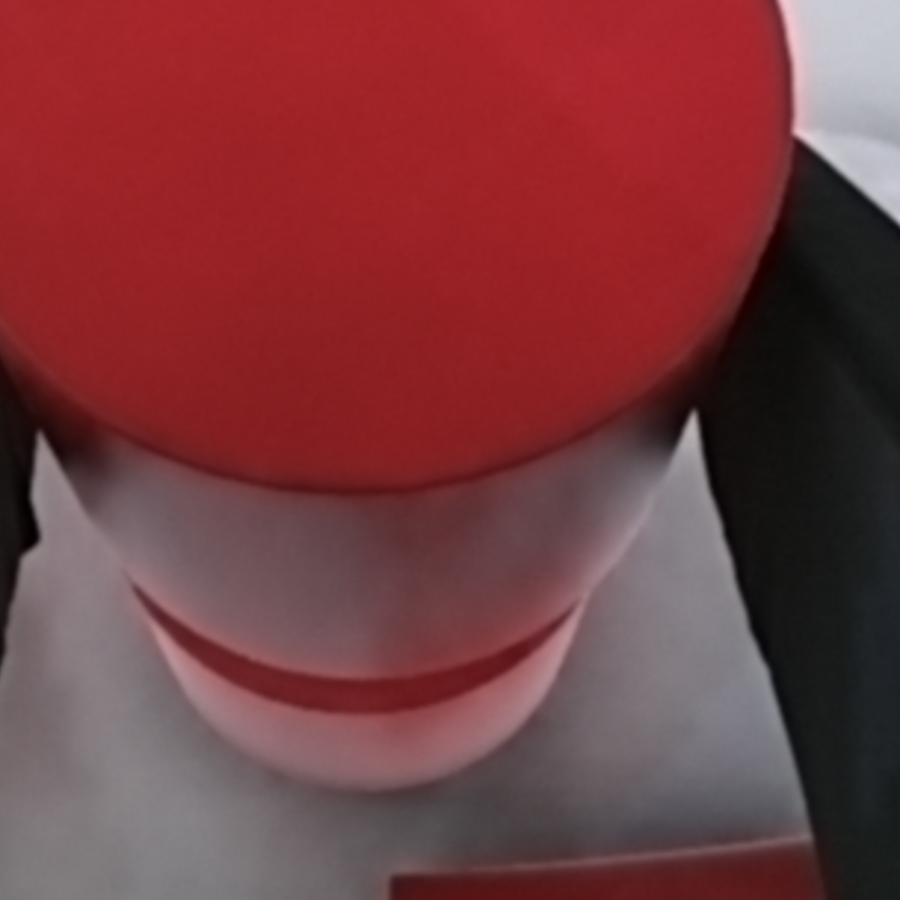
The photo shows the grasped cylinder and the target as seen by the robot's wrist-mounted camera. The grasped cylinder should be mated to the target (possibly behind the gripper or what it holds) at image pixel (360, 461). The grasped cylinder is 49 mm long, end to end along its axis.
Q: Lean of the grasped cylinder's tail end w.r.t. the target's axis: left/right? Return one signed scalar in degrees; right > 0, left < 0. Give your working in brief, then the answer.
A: Leading end at (366, 380)
30 mm back along its center line: (359, 214)
If it were straight, that would be at (361, 208)
The difference has a component of 2.1 px left
At about 17.02 px/mm, that's 2.1 / 17.02 = 0.1 mm
Its tail end leans asin(0.1 / 30) = 0° that way
Answer: 0
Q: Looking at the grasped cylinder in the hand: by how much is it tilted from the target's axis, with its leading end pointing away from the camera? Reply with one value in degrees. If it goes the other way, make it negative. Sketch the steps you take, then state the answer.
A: If it were straight, the grasped cylinder would be seen about 20° from end-on
It's seen about 19° from end-on
Its tail end leans 20 - 19 = 1° towards the camera, so its leading end points away from the camera
Answer: 1
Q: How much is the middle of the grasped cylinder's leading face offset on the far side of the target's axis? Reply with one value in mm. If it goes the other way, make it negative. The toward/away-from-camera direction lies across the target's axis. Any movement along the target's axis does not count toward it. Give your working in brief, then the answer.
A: Leading end at (366, 380), target at (360, 461)
Gap along the axis ≈ 28.3 mm
Pushed straight on, it lands at (369, 490)
Its miss has a component of 28.6 px towards the camera
Scale that way ≈ 10.85 px/mm
Offset = 28.6 / 10.85 = 2.6 mm
Answer: -2.6
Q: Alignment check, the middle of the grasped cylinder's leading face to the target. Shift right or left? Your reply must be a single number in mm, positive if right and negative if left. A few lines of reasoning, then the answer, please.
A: Leading end at (366, 380), target at (360, 461)
Gap along the axis ≈ 28.3 mm
Pushed straight on, it lands at (369, 490)
Its miss has a component of 8.9 px right
Scale that way ≈ 11.71 px/mm
Offset = 8.9 / 11.71 = 0.8 mm
Answer: -0.8
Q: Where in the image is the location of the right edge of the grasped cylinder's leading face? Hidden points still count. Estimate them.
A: (675, 363)
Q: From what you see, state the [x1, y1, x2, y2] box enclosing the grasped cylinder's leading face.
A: [58, 108, 676, 680]
